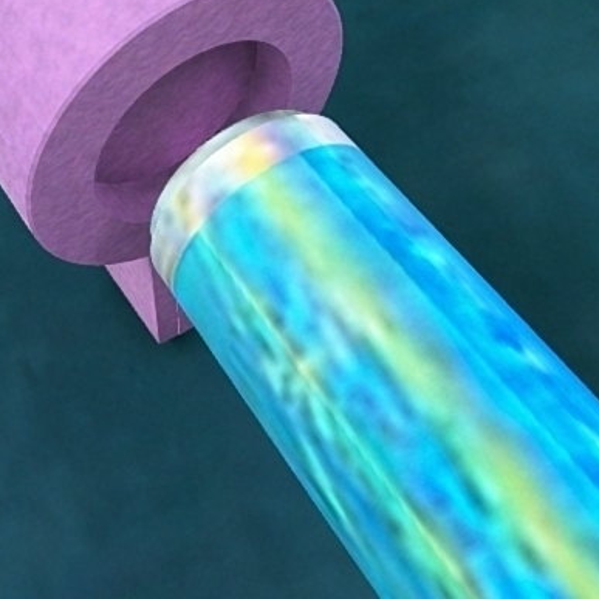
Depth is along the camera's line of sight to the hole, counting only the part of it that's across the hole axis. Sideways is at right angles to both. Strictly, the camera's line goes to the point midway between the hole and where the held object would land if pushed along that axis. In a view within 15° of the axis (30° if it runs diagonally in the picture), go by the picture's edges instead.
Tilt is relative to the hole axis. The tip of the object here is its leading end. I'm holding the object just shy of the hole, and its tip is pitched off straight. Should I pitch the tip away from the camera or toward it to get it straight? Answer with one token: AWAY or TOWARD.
TOWARD
